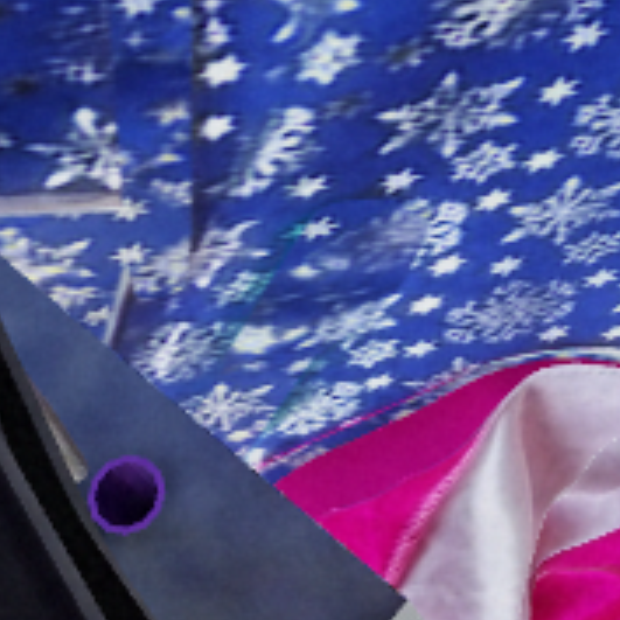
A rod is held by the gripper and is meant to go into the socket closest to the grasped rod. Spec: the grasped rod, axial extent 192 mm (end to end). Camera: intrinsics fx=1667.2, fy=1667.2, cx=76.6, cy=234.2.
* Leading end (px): [80, 472]
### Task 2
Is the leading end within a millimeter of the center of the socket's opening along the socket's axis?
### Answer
No
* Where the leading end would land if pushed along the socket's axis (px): [104, 495]
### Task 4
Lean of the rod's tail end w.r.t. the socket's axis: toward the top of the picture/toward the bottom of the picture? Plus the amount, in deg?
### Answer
Unclear from this view: probably between 17.0 degrees up and 31.0 degrees down. I'd look again from closer, or from another side.
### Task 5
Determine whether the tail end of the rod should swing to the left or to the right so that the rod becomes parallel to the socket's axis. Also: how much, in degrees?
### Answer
Unclear from this view: probably between 8.0 degrees left and 40.0 degrees right. I'd look again from closer, or from another side.
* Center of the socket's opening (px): [126, 494]
